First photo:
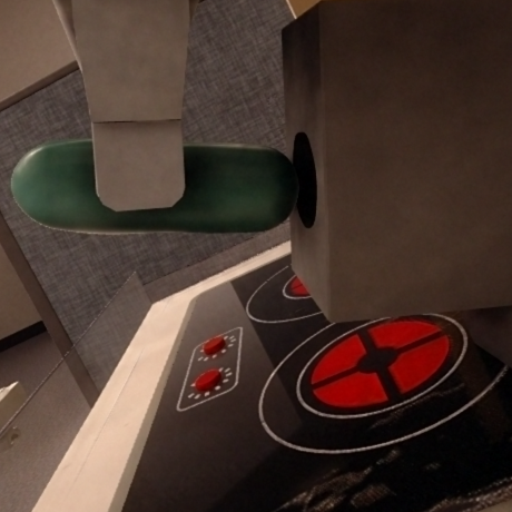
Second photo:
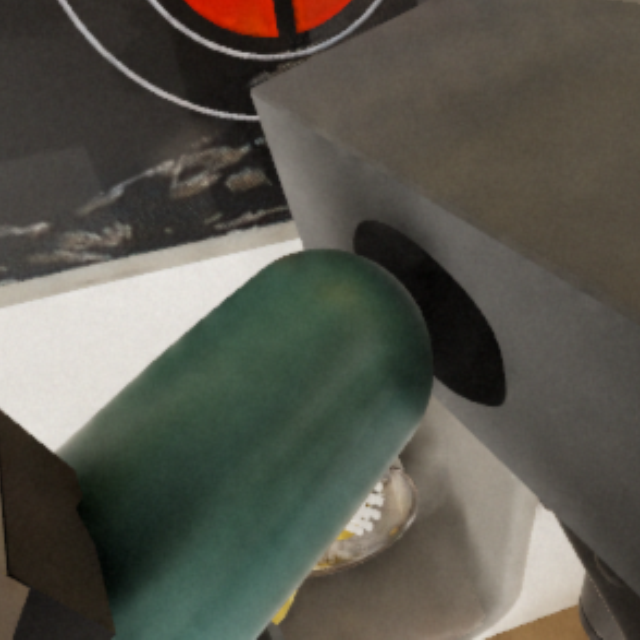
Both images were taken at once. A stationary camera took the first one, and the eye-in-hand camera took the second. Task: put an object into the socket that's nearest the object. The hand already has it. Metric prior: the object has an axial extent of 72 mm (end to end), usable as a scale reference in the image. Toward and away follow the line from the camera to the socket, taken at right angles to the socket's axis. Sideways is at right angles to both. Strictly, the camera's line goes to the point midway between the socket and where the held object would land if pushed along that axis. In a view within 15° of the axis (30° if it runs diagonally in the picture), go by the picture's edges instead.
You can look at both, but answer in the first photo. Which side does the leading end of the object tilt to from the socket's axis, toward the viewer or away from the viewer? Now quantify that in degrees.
away, 6 degrees
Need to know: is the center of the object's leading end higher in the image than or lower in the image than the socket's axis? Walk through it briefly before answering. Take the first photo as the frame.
Leading end at (296, 188), socket at (303, 178)
Gap along the axis ≈ 1.1 mm
Pushed straight in, it lands at (300, 188)
Its miss has a component of 9.0 px toward the bottom of the picture
Scale that way ≈ 3.81 px/mm
Offset = 9.0 / 3.81 = 2.4 mm
So: lower
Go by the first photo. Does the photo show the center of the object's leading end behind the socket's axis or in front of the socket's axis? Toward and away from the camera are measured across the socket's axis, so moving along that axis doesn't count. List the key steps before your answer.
The first photo: leading end at (296, 188), socket at (303, 178)
The second photo: leading end at (393, 285), socket at (422, 315)
Let g be the gap along the axis, d the offset away from the first photo's camera, and s the offset downward in the first photo
s ≈ 2.4 mm
In the first photo it looks 2.1 mm out along the axis: 0.97 g + 0.23 d = 2.1
In the second photo it looks -4.6 mm across the axis (down is positive): -0.66 d - 0.75 s = -4.6
Solving: g = 1.2 mm, d = 4.2 mm
So: behind
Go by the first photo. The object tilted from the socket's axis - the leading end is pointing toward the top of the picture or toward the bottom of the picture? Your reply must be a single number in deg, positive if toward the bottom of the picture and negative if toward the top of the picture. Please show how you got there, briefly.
Leading end at (296, 188)
50 mm back along its center line: (104, 185)
If it were straight, that would be at (107, 204)
The difference has a component of 18.3 px toward the top of the picture
At about 3.91 px/mm, that's 18.3 / 3.91 = 4.7 mm
Its tail end leans asin(4.7 / 50) = 5° that way, so its leading end points toward the bottom of the picture
So: 5
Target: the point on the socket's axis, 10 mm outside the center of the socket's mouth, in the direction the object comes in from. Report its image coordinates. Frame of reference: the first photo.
(265, 182)
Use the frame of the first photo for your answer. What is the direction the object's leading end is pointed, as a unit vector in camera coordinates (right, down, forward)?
[0.99, 0.01, 0.16]
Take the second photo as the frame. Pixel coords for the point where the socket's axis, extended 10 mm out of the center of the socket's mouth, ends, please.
(357, 369)
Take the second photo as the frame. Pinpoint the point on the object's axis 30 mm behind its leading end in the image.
(183, 506)
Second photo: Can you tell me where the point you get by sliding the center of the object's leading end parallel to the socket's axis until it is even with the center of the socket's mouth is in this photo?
(401, 279)
